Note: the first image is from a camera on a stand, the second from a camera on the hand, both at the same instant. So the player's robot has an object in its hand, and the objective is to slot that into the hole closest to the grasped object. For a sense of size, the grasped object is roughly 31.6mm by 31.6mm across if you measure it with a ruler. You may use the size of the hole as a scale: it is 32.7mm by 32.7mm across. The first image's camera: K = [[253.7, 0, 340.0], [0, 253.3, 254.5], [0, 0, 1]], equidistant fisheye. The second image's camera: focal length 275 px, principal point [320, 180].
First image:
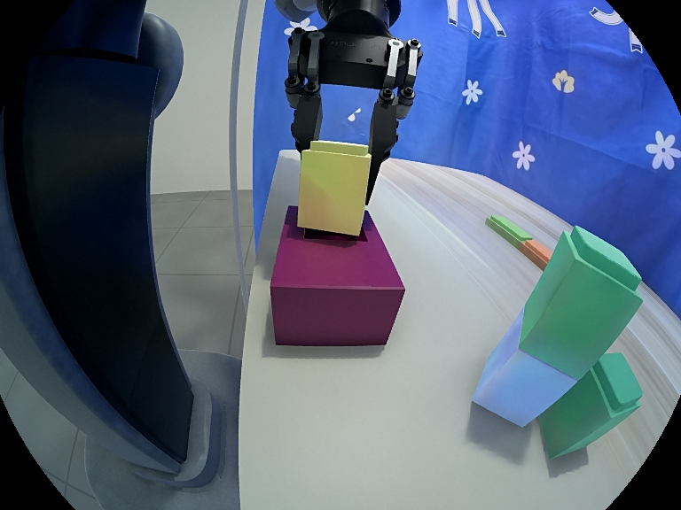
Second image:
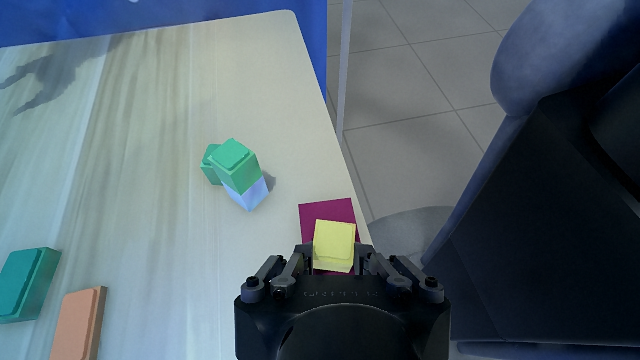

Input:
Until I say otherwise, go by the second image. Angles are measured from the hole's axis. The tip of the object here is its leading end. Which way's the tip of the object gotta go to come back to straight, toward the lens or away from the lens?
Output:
Toward

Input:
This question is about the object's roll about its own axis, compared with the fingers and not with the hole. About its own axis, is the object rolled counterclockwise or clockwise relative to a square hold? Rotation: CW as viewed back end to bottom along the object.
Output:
Clockwise

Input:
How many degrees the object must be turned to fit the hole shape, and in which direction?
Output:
15° counterclockwise
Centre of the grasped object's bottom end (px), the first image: [333, 221]
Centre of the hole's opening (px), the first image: [334, 225]
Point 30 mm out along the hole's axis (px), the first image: [339, 173]
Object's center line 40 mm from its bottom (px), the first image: [340, 148]
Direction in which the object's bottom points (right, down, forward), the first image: [-0.10, 0.89, 0.45]
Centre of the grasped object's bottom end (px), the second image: [332, 252]
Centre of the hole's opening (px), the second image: [331, 253]
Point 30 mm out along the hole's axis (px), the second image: [332, 241]
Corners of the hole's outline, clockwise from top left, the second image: [311, 238], [346, 233], [352, 269], [315, 274]
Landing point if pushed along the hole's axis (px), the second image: [332, 253]
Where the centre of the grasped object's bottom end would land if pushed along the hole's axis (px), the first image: [332, 225]
